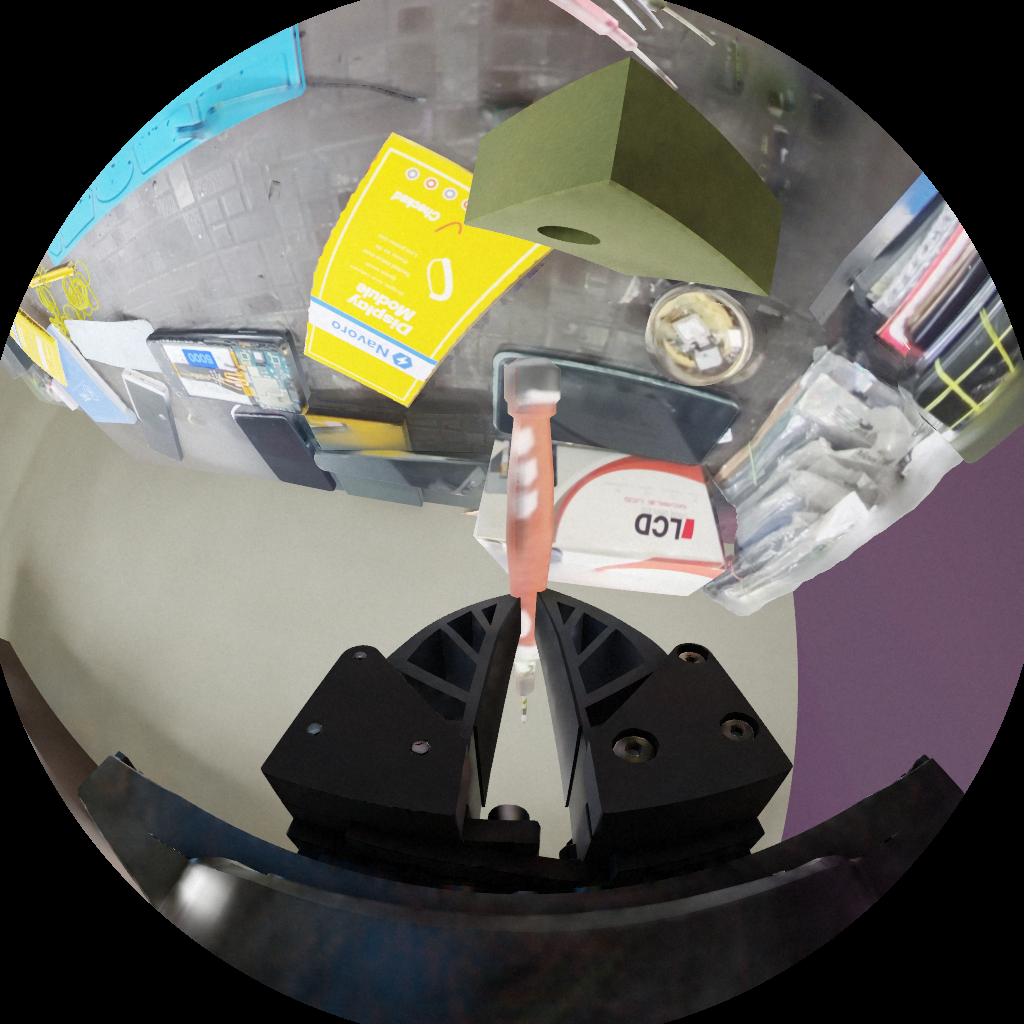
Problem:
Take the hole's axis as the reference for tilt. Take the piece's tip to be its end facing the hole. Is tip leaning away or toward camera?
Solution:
away
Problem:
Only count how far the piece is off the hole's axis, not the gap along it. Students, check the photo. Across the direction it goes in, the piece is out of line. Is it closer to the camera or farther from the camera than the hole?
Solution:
Farther
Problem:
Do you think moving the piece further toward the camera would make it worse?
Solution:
No
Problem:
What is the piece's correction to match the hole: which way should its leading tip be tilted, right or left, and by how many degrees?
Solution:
Right, 10 degrees
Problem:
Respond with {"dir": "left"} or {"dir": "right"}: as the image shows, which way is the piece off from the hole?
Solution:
{"dir": "left"}
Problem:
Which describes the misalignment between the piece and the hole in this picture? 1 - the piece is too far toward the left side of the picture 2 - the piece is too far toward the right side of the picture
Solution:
1
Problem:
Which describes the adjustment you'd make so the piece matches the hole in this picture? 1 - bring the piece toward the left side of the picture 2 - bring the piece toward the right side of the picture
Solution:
2
